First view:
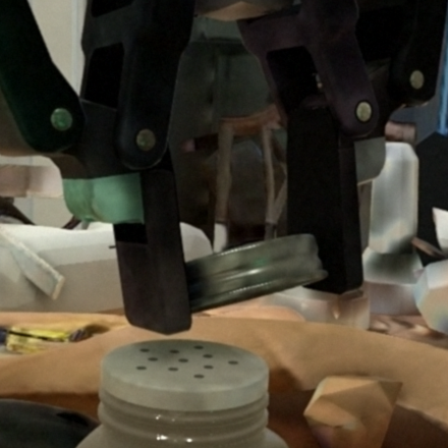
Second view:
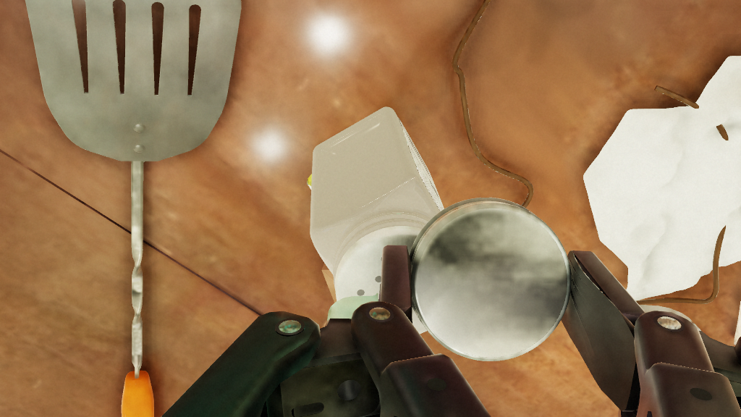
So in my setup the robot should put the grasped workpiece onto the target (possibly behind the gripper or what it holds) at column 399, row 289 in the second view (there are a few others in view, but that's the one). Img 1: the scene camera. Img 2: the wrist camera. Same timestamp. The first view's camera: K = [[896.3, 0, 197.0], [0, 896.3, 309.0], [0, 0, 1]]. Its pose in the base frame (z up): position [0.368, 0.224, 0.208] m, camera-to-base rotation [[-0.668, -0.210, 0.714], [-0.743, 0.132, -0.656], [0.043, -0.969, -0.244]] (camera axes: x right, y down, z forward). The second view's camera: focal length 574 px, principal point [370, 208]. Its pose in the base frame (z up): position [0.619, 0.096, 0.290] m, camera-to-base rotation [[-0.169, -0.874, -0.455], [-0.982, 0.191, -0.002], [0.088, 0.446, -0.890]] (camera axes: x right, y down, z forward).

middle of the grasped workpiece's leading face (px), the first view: [242, 299]
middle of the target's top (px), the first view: [185, 360]
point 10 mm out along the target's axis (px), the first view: [187, 319]
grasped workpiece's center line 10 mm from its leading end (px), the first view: [232, 260]
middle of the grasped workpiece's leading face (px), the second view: [484, 275]
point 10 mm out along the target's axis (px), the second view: [403, 309]
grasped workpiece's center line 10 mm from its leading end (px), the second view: [490, 282]
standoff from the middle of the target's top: 10.2 mm
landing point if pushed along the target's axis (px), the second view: [475, 256]
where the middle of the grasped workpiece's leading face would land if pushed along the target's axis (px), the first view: [240, 338]
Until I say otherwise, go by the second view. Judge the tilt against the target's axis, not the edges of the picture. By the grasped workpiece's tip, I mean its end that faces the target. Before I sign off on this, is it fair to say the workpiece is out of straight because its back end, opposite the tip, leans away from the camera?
No
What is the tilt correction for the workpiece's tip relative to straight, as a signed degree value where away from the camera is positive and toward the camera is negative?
-23°
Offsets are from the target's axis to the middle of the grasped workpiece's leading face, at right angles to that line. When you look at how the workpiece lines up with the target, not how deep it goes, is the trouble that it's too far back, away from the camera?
No
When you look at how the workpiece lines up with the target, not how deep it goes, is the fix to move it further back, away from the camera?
Yes
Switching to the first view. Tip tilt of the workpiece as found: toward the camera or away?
As found, the tip is tilted 16° toward the camera.
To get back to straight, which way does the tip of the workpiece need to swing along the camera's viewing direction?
Away from the camera
